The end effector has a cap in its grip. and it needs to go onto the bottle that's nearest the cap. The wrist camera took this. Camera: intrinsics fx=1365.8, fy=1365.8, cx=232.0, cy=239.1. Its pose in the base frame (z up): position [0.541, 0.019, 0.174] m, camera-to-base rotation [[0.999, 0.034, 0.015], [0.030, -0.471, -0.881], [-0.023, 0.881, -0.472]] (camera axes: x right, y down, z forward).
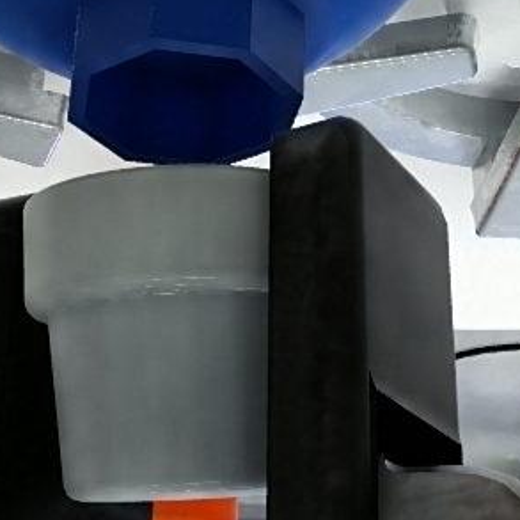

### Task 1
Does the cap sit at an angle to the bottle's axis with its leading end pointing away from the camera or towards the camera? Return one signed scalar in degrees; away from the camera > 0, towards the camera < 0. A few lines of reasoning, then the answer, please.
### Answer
If it were straight, the cap would be seen about 60° from end-on
It's seen about 77° from end-on
Its rear end leans 77 - 60 = 17° away from the camera, so its leading end points towards the camera
=> -17
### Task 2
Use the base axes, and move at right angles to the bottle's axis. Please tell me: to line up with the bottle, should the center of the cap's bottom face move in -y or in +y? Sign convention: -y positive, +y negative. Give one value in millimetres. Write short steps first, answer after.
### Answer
Move right ≈ 0.1 mm, along [1.00, -0.03, 0.00]
Move away from the camera ≈ -3.8 mm, along [-0.03, -1.00, 0.00]
y: 0.1 × -0.03 + -3.8 × -1.0 = 3.8 mm
=> -3.8
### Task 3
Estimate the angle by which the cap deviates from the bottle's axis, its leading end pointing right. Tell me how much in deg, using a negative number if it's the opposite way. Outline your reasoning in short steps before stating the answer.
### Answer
Leading end at (177, 201)
20 mm back along its center line: (185, 449)
If it were straight, that would be at (166, 434)
The difference has a component of 20.0 px right
At about 13.04 px/mm, that's 20.0 / 13.04 = 1.5 mm
Its rear end leans asin(1.5 / 20) = 4° that way, so its leading end points left
=> -4
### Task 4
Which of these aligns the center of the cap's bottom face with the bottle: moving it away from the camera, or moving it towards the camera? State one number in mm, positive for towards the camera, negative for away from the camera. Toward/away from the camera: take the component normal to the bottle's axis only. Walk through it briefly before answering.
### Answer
Leading end at (177, 201), bottle at (183, 109)
Gap along the axis ≈ 6.5 mm
Pushed straight on, it lands at (181, 134)
Its miss has a component of 25.0 px away from the camera
Scale that way ≈ 6.61 px/mm
Offset = 25.0 / 6.61 = 3.8 mm
=> 3.8
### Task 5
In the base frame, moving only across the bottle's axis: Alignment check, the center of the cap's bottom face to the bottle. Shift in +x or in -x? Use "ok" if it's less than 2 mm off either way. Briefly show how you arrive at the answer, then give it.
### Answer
Move right ≈ 0.1 mm, along [1.00, -0.03, 0.00]
Move away from the camera ≈ -3.8 mm, along [-0.03, -1.00, 0.00]
x: 0.1 × 1.0 + -3.8 × -0.03 = 0.2 mm
=> ok
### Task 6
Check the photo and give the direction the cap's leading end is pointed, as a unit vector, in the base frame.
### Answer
[-0.07, 0.28, -0.96]
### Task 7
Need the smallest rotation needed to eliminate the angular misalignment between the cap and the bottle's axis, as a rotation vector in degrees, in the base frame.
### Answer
[-16, -4, 0]
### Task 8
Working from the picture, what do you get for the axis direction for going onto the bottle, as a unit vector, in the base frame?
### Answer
[0.00, 0.00, -1.00]
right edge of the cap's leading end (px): (330, 197)
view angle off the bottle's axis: 56°
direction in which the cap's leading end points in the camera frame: [-0.04, -0.98, 0.20]
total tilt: 17°
